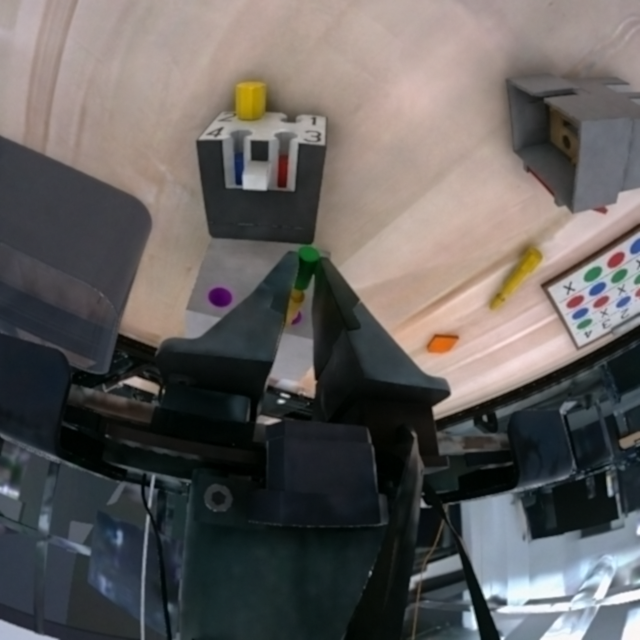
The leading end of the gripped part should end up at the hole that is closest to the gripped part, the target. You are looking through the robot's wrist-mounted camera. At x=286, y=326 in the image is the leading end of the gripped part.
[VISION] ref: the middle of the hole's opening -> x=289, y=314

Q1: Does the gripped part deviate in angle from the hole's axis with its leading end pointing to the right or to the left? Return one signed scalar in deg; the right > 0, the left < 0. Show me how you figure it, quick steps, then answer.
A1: Leading end at x=286, y=326
50 mm back along its center line: x=306, y=262
If it were straight, that would be at x=318, y=266
The difference has a component of 13.1 px to the left
At about 2.3 px/mm, that's 13.1 / 2.3 = 5.7 mm
Its back end leans asin(5.7 / 50) = 7° that way, so its leading end points to the right
So: 7
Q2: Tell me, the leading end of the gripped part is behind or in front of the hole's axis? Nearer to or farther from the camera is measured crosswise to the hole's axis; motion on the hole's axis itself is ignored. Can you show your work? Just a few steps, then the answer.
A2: Leading end at x=286, y=326, hole at x=289, y=314
Gap along the axis ≈ 0.8 mm
Pushed straight in, it lands at x=285, y=326
Its miss has a component of 13.1 px toward the viewer
Scale that way ≈ 1.42 px/mm
Offset = 13.1 / 1.42 = 9.2 mm
So: In front
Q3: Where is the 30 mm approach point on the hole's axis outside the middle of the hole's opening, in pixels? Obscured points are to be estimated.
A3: x=307, y=281
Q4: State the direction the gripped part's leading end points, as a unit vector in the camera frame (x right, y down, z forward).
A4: [-0.25, 0.56, 0.79]
